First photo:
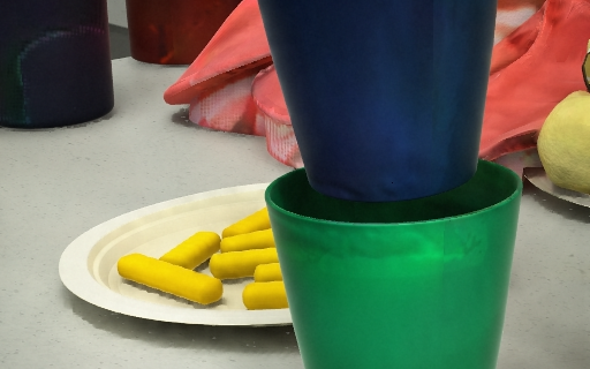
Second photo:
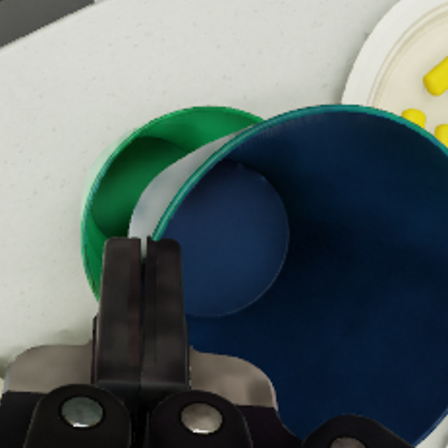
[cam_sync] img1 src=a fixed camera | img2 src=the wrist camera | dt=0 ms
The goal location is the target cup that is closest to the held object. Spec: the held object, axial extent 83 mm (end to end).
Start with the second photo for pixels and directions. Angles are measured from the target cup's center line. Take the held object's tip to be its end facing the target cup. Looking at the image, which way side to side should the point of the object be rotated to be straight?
Left
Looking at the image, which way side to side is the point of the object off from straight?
Right
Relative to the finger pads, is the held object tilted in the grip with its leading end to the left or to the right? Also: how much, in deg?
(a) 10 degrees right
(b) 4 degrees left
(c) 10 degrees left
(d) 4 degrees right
c
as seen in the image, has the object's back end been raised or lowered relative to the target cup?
it's been raised.
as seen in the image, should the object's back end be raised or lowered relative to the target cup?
it should be lowered.
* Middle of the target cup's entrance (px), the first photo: (393, 186)
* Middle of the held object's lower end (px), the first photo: (392, 174)
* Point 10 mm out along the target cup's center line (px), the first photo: (391, 154)
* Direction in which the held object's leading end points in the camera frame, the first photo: [0.09, 0.94, 0.32]
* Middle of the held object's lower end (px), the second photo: (212, 238)
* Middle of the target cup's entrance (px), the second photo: (209, 235)
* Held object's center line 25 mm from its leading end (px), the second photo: (239, 254)
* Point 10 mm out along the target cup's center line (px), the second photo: (220, 242)
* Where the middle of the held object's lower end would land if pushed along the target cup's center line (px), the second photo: (208, 235)
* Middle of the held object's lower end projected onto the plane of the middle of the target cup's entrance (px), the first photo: (393, 186)
